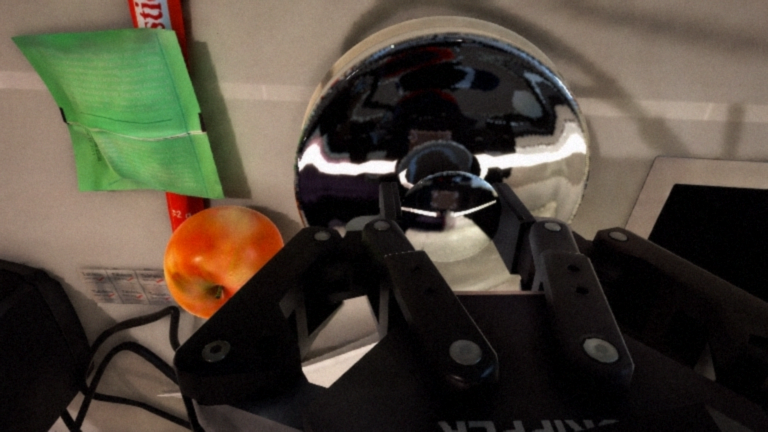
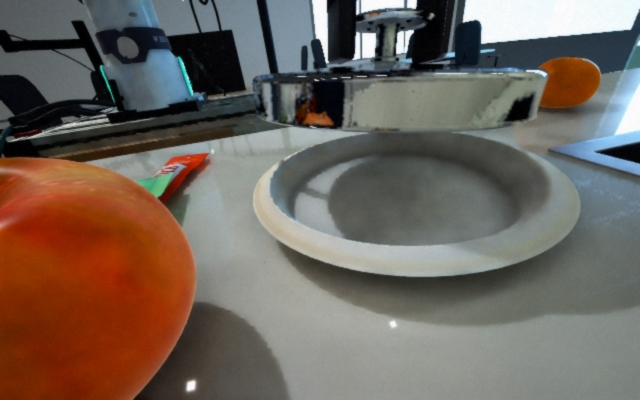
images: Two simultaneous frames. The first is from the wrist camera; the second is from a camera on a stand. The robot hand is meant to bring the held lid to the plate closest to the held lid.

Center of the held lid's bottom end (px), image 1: (436, 176)
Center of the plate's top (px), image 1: (437, 171)
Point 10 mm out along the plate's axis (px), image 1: (437, 180)
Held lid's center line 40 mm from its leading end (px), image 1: (449, 220)
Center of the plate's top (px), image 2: (392, 167)
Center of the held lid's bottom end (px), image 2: (380, 111)
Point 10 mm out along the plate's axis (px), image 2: (393, 149)
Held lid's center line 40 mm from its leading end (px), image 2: (387, 20)
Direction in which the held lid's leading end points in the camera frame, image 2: [0.02, 0.90, 0.44]
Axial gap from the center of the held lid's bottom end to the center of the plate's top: 28.4 mm
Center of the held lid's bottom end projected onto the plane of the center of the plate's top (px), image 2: (380, 161)
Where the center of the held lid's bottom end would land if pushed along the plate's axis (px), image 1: (435, 151)

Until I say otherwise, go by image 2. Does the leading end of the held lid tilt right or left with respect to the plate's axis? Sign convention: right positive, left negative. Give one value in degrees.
-4

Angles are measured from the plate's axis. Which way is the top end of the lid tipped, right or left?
It's tipped right.

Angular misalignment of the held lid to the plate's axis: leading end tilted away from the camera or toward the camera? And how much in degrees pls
Toward, 5 degrees

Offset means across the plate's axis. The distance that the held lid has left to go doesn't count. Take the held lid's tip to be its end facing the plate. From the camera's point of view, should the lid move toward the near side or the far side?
Toward the near side.

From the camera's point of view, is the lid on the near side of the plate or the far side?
The far side.

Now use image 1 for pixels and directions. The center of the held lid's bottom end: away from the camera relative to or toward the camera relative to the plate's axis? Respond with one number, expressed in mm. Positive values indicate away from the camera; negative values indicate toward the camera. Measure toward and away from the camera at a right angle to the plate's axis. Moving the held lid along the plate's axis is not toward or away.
-11.8

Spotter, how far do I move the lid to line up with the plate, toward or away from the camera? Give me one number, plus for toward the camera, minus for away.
-11.8 mm
